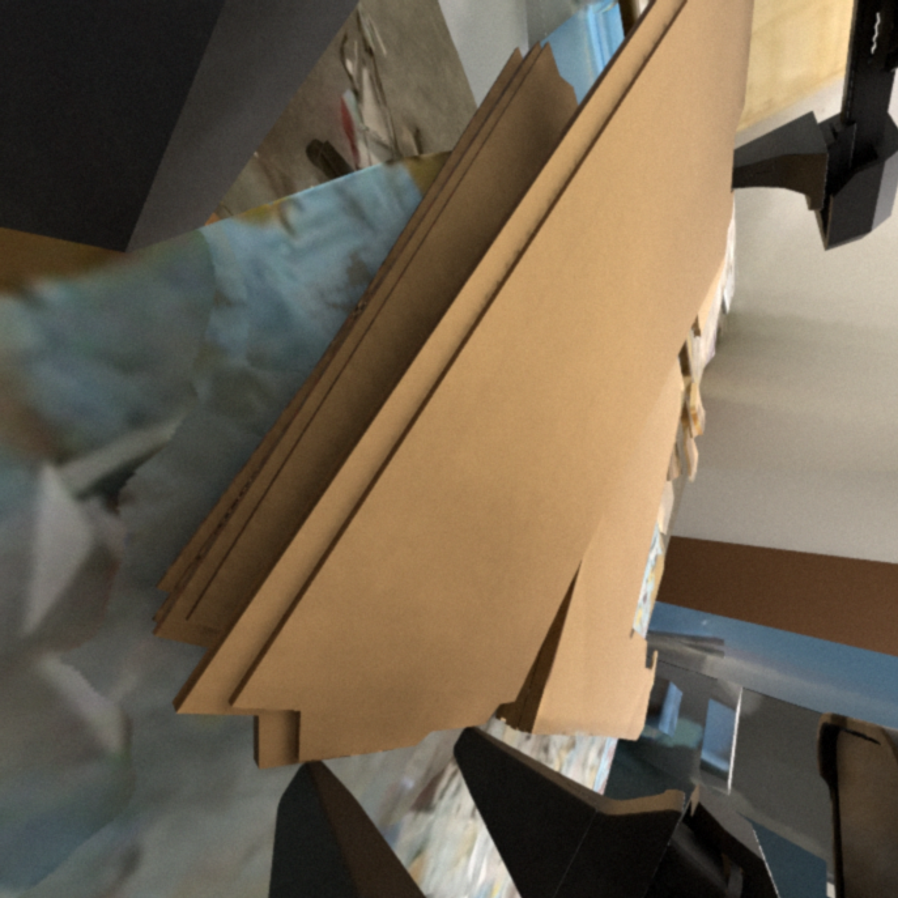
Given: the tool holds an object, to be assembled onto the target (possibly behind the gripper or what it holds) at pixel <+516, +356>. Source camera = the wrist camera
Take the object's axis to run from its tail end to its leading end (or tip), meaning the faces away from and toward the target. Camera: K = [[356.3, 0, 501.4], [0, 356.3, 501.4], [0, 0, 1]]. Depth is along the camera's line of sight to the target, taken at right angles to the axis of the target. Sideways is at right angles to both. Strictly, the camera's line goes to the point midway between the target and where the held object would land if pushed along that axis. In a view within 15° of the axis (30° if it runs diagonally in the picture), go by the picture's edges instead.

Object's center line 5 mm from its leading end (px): x=613, y=341
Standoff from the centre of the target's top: 44.7 mm
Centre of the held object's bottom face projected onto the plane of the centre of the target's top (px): x=506, y=360

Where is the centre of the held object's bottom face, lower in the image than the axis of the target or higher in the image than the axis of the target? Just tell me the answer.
Lower
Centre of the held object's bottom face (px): x=600, y=341

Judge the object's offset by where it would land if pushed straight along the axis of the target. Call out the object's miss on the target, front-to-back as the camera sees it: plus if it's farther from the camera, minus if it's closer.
-8.6 mm

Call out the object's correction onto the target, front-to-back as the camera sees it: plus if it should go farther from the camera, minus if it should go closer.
+8.6 mm
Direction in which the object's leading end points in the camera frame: [-0.77, -0.28, 0.57]
